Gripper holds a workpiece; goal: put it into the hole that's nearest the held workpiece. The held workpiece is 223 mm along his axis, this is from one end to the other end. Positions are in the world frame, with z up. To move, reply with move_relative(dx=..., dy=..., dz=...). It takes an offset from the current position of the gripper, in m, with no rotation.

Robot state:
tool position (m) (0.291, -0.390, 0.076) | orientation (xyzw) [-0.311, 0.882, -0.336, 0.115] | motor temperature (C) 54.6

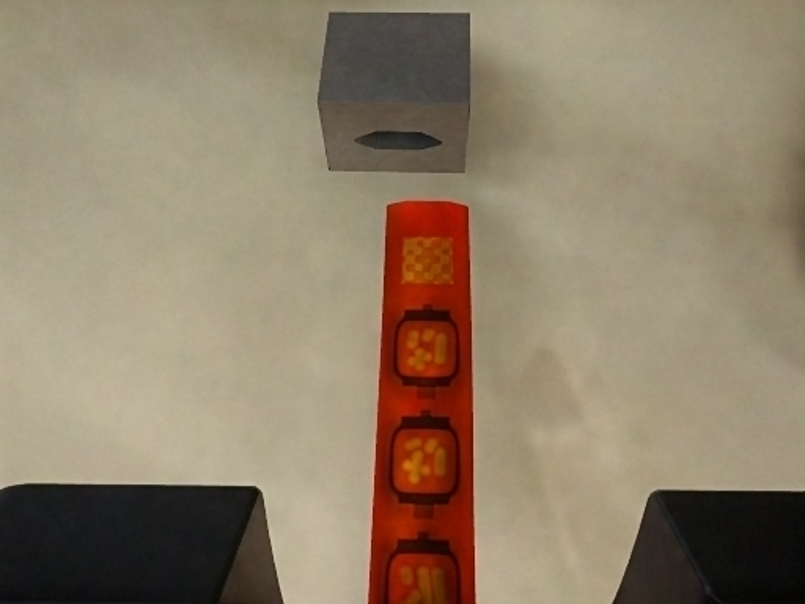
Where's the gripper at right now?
(0.291, -0.390, 0.076)

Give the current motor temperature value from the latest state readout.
54.6 C
